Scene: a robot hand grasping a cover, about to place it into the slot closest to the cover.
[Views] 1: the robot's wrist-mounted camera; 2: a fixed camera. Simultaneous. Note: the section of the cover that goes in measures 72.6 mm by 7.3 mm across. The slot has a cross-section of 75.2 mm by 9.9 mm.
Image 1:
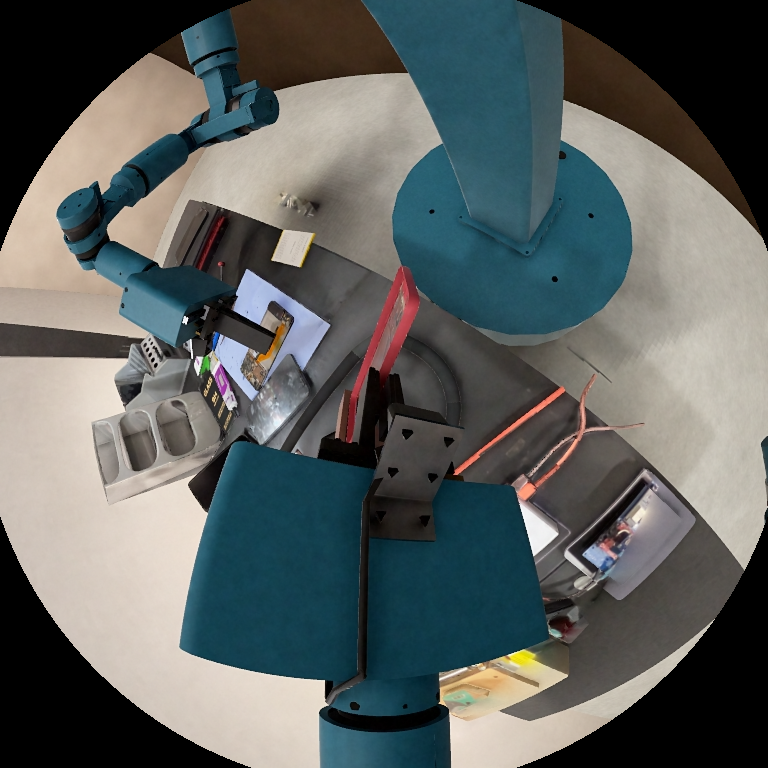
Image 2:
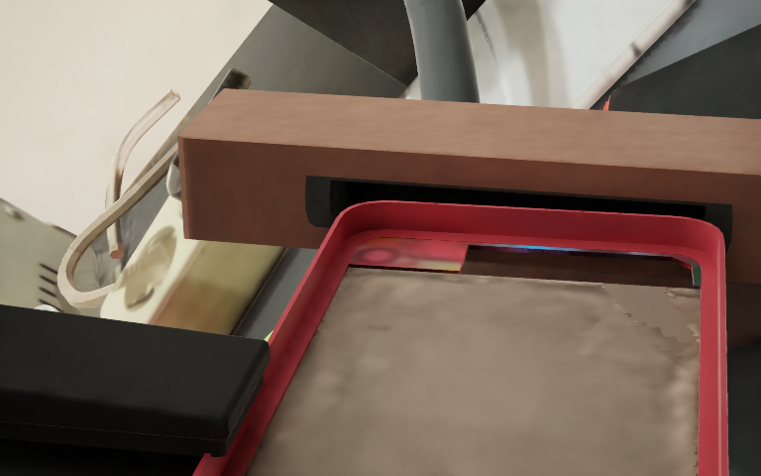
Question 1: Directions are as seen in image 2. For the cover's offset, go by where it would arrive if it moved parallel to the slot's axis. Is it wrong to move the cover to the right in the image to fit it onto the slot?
Yes

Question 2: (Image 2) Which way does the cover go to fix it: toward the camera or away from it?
Away from the camera, 3.9 mm.
